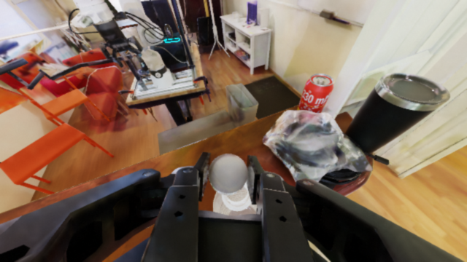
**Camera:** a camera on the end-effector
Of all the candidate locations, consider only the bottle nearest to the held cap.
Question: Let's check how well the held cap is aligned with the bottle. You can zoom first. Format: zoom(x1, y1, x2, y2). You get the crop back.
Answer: zoom(170, 130, 270, 230)
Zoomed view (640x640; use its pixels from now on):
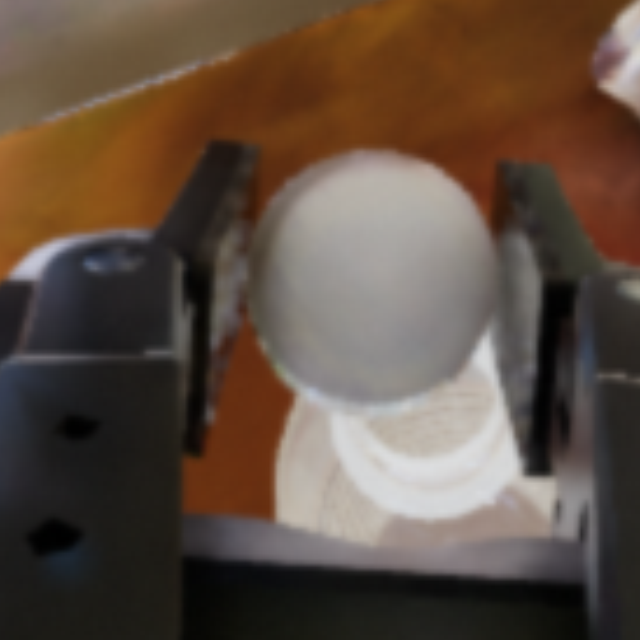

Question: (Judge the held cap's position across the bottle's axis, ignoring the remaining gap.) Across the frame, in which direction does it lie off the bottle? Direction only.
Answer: left

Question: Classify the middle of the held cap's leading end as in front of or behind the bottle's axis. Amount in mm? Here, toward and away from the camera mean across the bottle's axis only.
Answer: behind, 3 mm

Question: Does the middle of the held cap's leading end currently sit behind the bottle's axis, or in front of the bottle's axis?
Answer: behind

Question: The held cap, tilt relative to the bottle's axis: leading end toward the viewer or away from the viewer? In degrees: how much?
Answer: away, 15°

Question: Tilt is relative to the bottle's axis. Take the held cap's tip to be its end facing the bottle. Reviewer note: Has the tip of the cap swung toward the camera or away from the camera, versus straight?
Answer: The tip has swung 15° away from the camera.
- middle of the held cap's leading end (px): (370, 292)
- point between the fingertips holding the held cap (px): (373, 220)
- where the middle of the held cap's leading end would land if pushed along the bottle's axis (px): (389, 363)
